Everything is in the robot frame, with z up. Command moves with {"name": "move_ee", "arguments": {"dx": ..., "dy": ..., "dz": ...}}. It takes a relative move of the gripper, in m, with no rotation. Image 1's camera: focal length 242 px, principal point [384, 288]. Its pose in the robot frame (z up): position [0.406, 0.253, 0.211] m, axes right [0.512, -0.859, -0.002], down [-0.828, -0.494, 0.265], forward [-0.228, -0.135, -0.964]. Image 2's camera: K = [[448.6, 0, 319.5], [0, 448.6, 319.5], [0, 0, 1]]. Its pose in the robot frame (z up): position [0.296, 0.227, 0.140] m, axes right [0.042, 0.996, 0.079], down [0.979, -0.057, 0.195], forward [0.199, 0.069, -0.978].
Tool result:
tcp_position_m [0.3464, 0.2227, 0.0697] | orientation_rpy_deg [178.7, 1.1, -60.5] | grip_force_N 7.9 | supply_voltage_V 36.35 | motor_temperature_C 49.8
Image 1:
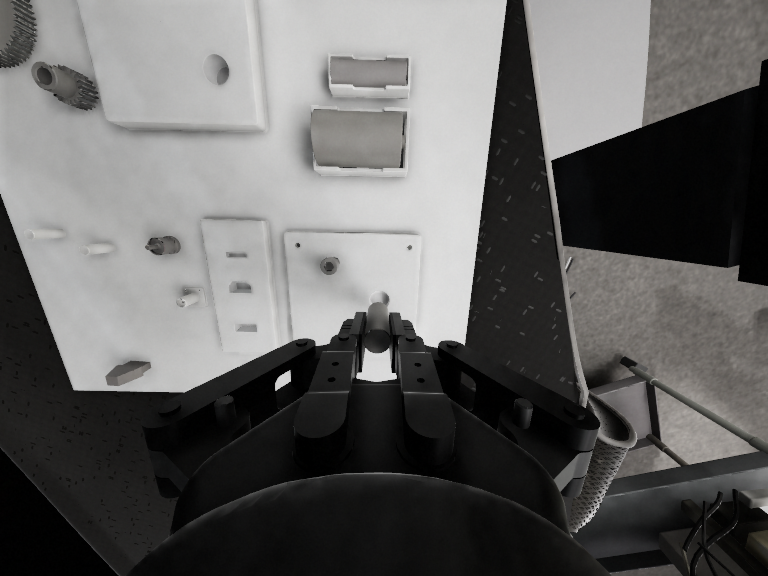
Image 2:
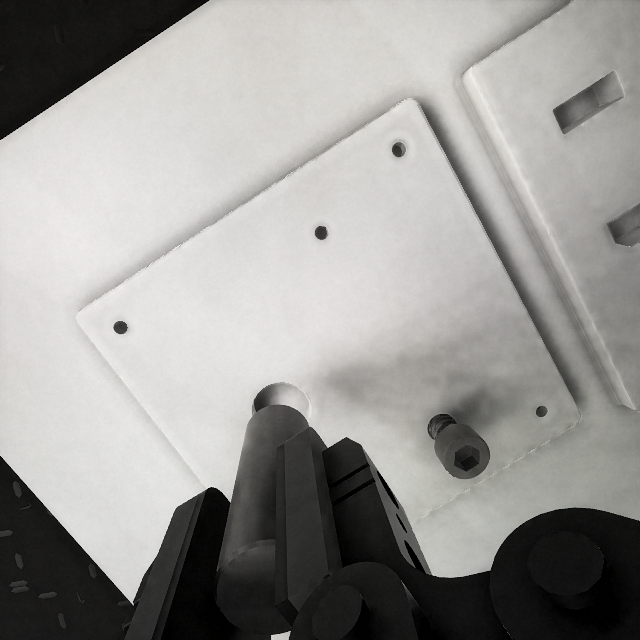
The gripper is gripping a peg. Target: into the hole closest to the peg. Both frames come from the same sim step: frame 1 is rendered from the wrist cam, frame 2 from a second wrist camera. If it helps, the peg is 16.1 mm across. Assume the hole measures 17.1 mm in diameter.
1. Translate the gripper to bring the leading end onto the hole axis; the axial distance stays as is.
{"name": "move_ee", "arguments": {"dx": 0.0024, "dy": 0.0006, "dz": 0.0000}}
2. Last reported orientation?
[178.7, 1.1, -60.5]
